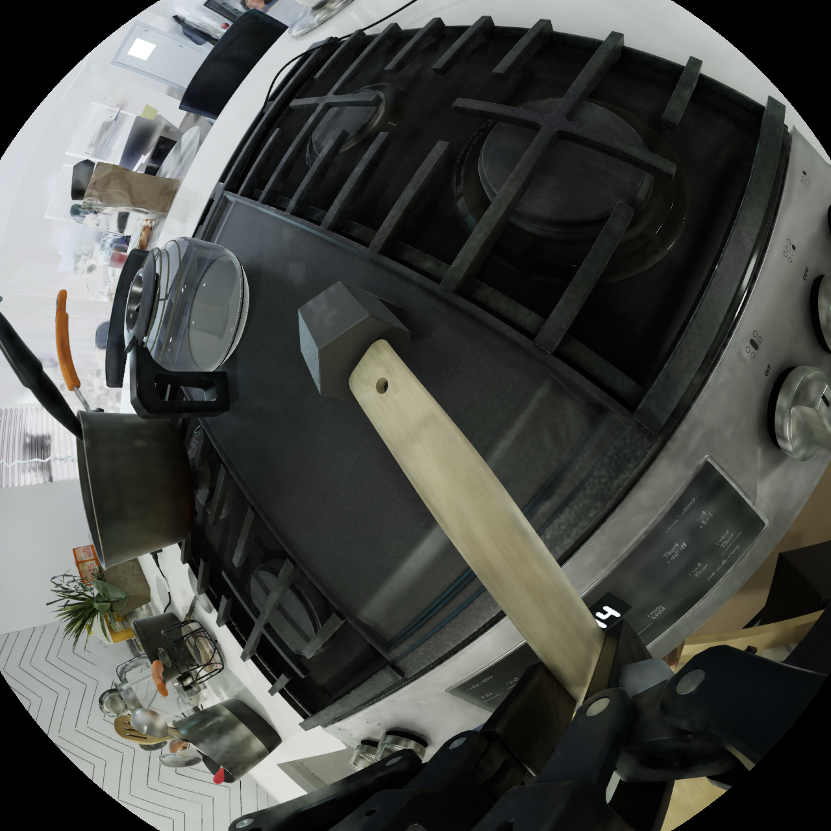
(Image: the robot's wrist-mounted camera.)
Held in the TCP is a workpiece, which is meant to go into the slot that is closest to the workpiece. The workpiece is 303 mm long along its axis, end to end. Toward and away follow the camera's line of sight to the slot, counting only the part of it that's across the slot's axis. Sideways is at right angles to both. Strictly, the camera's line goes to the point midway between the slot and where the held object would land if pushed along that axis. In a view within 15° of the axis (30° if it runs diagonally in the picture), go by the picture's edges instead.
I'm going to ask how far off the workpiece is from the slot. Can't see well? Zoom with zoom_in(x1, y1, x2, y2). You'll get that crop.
zoom_in(280, 260, 550, 530)
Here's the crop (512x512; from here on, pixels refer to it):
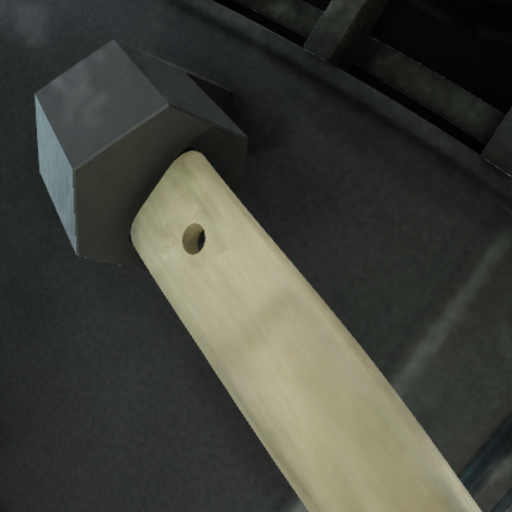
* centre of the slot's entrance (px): [162, 197]
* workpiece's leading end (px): [160, 192]
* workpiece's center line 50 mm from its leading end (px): [284, 366]
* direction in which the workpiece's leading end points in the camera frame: [-0.52, -0.71, 0.48]
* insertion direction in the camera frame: [-0.47, -0.66, 0.59]
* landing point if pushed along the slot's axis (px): [155, 184]
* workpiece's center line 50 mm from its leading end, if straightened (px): [271, 356]
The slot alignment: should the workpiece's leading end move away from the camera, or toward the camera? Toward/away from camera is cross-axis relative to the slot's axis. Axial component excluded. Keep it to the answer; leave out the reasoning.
away
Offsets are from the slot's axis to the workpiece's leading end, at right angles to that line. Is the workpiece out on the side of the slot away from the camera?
No
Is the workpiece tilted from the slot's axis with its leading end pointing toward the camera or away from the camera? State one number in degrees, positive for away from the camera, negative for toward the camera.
-7
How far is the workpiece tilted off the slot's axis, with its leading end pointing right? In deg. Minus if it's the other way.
-1
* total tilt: 7 degrees
